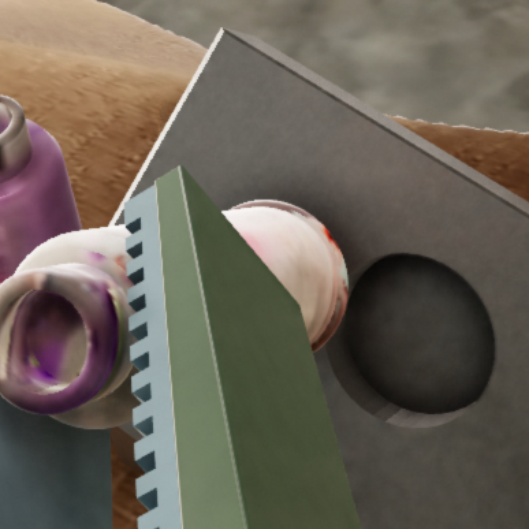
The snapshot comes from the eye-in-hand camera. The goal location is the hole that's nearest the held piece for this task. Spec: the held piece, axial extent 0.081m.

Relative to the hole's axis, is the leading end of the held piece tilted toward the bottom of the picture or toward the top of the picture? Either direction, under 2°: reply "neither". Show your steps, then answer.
Leading end at (271,280)
50 mm back along its center line: (149,303)
If it were straight, that would be at (149,312)
The difference has a component of 8.8 px toward the top of the picture
At about 8.87 px/mm, that's 8.8 / 8.87 = 1.0 mm
Its tail end leans asin(1.0 / 50) = 1° that way, so its leading end points toward the bottom of the picture
So: neither
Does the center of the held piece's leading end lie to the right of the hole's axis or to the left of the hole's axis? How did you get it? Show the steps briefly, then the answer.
Leading end at (271,280), hole at (408,339)
Gap along the axis ≈ 11.0 mm
Pushed straight in, it lands at (291,275)
Its miss has a component of 115.6 px left
Scale that way ≈ 6.43 px/mm
Offset = 115.6 / 6.43 = 18.0 mm
So: left
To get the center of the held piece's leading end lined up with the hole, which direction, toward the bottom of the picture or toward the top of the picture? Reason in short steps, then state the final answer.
Leading end at (271,280), hole at (408,339)
Gap along the axis ≈ 11.0 mm
Pushed straight in, it lands at (291,275)
Its miss has a component of 60.7 px toward the top of the picture
Scale that way ≈ 6.76 px/mm
Offset = 60.7 / 6.76 = 9.0 mm
So: down
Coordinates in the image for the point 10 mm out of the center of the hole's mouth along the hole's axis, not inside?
(394,347)
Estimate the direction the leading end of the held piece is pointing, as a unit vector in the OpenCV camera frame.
[0.33, 0.16, 0.93]
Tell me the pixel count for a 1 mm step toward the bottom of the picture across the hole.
6.9
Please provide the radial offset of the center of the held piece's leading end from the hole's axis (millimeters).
20.1 mm
